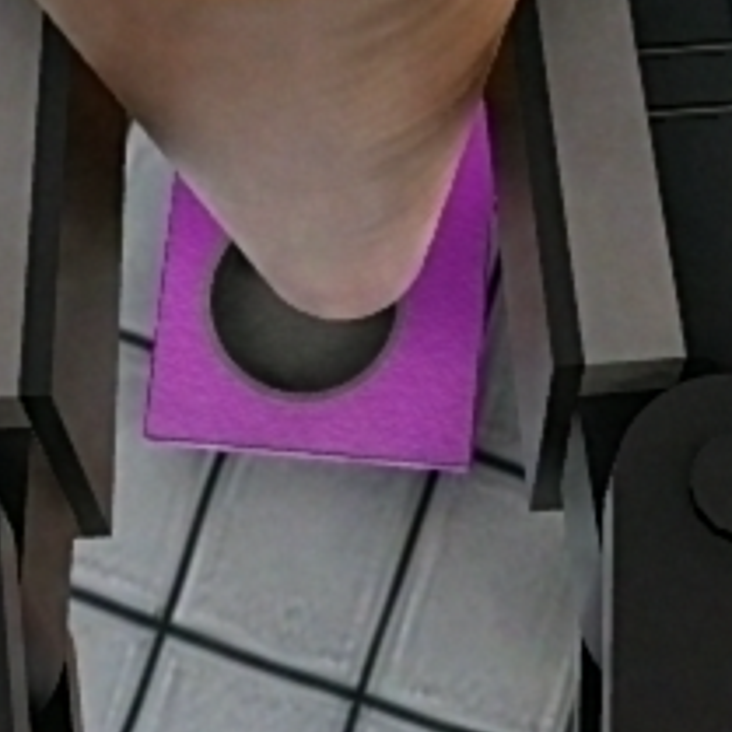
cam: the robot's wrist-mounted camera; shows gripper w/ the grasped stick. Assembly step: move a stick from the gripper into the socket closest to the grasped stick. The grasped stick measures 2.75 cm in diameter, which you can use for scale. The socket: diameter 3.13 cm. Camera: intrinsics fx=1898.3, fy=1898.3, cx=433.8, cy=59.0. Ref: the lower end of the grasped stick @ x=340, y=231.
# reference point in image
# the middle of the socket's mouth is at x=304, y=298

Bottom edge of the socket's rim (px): x=302, y=393
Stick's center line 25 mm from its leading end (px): x=338, y=215
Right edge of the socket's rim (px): x=397, y=298
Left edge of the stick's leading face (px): x=252, y=231
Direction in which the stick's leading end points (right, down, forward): [-0.03, 0.18, 0.98]
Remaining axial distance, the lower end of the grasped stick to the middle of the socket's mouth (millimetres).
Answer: Hard to tell when looking along the axis: probably 3 to 37 mm. A look from the side would help.
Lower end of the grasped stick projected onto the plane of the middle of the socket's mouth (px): x=343, y=251
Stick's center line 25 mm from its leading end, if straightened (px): x=337, y=207
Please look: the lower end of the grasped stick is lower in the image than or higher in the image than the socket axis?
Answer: Higher
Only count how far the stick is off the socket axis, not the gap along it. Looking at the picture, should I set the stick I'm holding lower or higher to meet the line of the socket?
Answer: lower
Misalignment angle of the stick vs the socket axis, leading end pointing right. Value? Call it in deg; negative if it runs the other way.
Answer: 0
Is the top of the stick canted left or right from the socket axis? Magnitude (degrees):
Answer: 0°
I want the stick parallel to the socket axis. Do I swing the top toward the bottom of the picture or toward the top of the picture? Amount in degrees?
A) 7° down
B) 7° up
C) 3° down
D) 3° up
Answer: D
